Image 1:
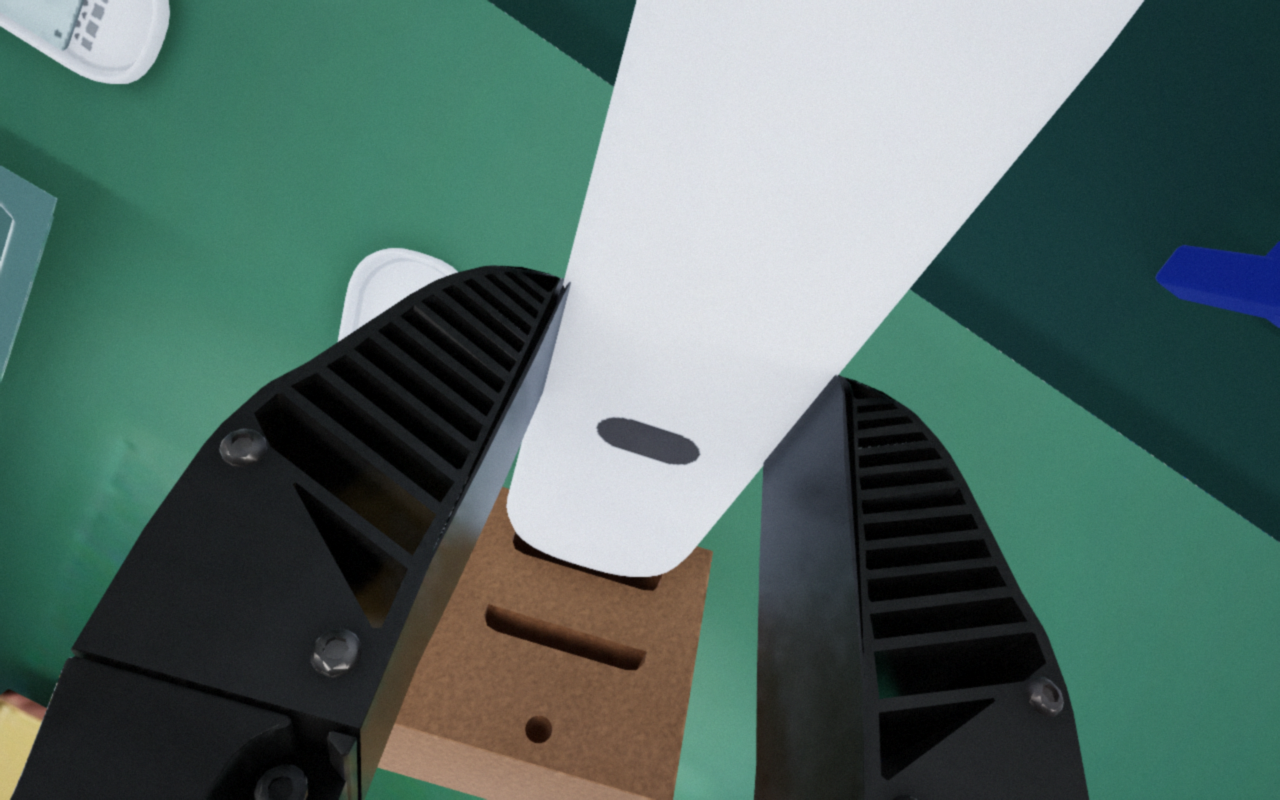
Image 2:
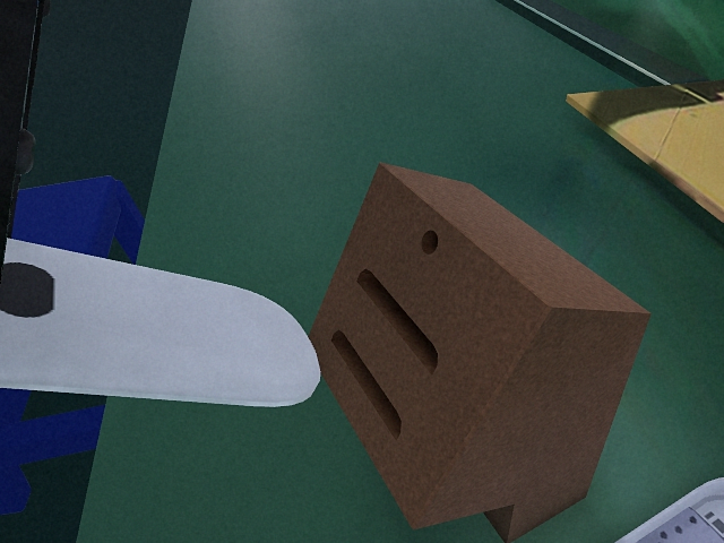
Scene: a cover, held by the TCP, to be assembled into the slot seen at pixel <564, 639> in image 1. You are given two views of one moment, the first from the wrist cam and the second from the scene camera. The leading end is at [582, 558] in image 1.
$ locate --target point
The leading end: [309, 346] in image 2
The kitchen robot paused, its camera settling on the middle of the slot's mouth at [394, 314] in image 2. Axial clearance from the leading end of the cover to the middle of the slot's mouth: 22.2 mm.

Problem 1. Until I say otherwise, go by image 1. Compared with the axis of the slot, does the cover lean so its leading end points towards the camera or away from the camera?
Away
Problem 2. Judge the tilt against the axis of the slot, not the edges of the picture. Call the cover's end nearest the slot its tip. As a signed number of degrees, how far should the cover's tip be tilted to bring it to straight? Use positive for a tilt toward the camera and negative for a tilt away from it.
+7°
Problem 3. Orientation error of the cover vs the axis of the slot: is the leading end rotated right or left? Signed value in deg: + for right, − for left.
-3
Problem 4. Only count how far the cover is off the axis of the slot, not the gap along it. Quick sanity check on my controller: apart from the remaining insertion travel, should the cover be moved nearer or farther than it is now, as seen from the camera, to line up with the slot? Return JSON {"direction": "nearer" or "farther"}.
{"direction": "nearer"}
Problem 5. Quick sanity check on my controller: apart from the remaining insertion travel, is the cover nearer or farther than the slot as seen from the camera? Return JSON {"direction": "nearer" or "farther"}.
{"direction": "farther"}
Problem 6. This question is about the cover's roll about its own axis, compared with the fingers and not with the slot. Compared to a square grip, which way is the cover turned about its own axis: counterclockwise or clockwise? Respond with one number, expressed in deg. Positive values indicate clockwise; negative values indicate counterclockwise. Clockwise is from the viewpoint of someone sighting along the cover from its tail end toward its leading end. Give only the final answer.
-1
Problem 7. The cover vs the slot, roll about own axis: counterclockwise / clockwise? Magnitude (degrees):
2 deg counterclockwise
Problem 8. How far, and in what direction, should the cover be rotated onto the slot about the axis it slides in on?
2 degrees clockwise
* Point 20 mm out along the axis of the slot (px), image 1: [578, 601]
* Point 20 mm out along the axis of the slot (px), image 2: [327, 311]
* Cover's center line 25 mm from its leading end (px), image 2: [208, 331]
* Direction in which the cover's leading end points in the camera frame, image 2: [0.79, 0.21, 0.58]
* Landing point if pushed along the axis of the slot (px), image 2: [384, 346]
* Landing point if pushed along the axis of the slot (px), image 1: [567, 602]
